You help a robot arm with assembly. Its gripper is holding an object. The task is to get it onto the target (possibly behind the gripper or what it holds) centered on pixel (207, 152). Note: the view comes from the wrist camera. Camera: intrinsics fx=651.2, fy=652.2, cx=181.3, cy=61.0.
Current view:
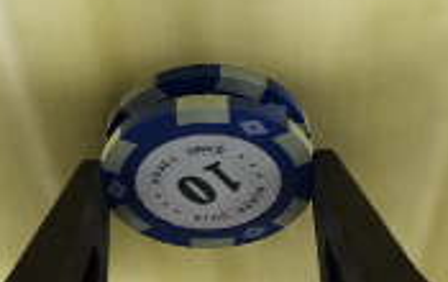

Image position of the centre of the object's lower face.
[207, 172]
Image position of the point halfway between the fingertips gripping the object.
[207, 172]
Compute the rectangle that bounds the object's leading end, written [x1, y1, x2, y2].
[101, 93, 314, 235]
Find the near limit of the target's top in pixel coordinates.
[206, 74]
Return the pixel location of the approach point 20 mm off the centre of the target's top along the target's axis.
[209, 239]
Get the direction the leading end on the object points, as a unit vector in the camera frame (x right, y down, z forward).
[0.01, -0.64, 0.77]
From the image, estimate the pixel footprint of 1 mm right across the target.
5.1
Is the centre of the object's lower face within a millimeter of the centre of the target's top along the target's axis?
no
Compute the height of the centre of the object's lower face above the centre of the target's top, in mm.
5.6 mm
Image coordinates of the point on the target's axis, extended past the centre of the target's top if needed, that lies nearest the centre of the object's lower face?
[208, 174]
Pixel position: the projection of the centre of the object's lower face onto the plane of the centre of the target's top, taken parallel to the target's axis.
[207, 149]
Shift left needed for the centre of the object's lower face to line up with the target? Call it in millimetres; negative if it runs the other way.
-0.1
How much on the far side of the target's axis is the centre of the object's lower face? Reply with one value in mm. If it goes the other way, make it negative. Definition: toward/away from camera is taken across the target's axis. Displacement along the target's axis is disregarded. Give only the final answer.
-0.7
